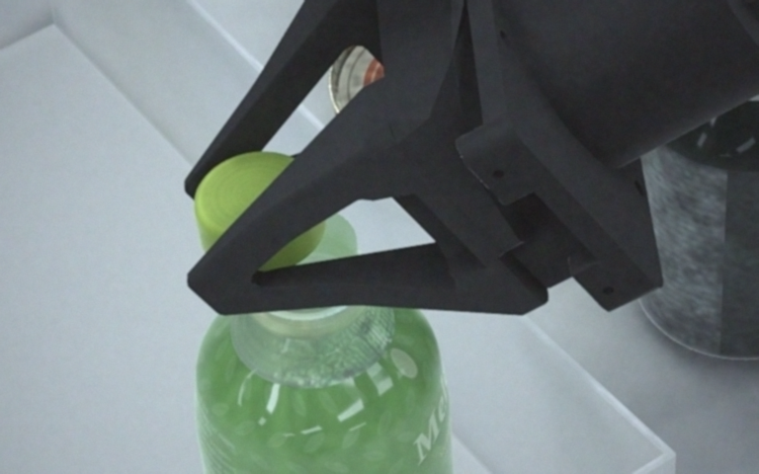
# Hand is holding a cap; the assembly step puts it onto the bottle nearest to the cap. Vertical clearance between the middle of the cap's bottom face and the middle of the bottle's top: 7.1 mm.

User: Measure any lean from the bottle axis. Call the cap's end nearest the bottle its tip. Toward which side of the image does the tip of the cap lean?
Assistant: Right

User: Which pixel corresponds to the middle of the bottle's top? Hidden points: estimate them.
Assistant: [303, 244]

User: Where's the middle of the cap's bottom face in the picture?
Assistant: [262, 227]

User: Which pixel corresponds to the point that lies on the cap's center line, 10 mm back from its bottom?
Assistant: [256, 198]

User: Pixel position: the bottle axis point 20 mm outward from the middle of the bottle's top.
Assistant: [296, 186]

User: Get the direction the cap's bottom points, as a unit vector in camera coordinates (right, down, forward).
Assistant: [0.12, 0.68, 0.73]

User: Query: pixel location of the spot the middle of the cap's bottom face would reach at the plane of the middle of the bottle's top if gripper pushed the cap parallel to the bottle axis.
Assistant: [265, 248]

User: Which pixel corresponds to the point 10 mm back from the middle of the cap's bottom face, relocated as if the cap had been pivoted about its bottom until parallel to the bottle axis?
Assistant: [258, 198]
